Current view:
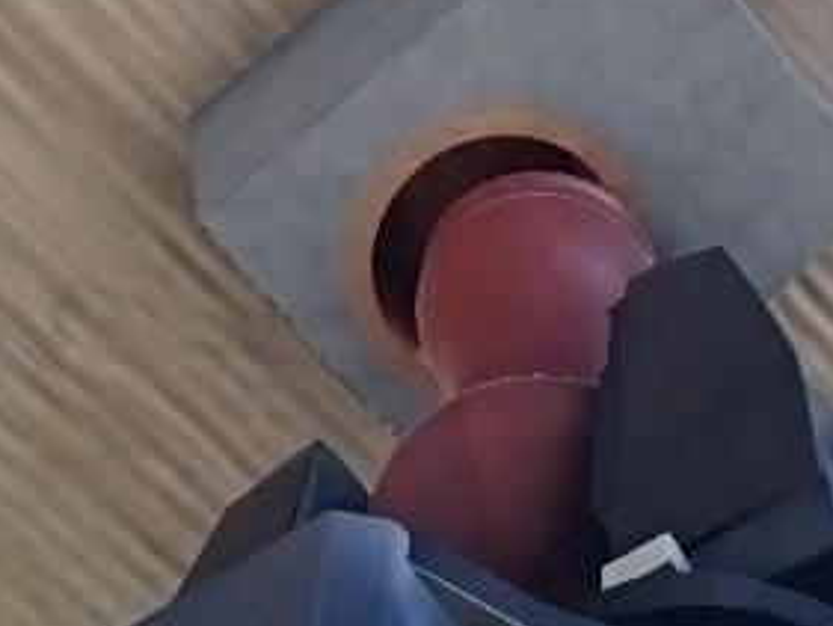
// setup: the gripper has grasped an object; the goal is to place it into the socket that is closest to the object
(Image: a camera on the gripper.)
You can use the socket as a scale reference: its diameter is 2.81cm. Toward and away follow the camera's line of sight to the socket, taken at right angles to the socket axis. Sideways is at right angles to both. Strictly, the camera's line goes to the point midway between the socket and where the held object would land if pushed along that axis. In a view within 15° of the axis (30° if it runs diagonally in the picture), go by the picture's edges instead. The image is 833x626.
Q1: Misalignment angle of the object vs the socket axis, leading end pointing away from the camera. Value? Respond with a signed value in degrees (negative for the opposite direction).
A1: -3
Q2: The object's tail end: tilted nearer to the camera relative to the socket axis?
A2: No
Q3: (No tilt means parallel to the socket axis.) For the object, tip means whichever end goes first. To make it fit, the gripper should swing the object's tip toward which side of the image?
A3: Left
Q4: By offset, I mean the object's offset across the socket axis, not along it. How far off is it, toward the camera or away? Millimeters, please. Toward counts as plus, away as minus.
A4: -2 mm
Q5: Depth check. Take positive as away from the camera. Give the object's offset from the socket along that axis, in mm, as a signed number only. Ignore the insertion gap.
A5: +2
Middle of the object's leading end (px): [538, 273]
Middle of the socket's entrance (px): [500, 261]
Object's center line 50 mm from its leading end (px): [543, 565]
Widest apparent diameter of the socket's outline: 260 px
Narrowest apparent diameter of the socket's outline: 242 px
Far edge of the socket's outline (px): [561, 364]
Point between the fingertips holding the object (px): [537, 444]
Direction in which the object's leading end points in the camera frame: [0.03, -0.33, 0.94]
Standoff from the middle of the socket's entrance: 4 mm
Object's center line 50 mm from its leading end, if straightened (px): [661, 475]
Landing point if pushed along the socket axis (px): [530, 260]
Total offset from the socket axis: 3 mm
